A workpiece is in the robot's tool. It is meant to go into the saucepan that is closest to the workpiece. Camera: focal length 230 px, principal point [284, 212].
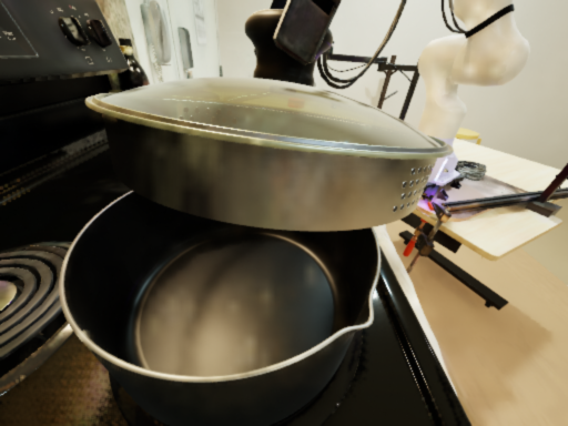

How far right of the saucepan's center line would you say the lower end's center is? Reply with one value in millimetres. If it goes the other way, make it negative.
27
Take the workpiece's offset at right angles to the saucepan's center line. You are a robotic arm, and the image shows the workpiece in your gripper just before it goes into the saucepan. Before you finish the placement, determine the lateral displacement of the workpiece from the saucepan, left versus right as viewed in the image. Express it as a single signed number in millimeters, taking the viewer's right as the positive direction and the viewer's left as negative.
+27 mm
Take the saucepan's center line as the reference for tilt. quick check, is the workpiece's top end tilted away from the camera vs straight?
yes
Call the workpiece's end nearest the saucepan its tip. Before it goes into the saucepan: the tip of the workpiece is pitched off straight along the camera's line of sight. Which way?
Toward the lens
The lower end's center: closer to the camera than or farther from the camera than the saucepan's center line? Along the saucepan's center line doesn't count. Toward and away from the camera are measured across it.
Farther
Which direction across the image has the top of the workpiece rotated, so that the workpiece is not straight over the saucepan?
Right
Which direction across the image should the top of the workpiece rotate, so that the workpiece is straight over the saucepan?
Left
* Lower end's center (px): [274, 161]
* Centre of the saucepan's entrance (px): [238, 221]
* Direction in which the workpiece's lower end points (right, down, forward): [-0.13, 0.89, 0.44]
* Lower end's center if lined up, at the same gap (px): [236, 174]
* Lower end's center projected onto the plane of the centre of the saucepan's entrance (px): [272, 205]
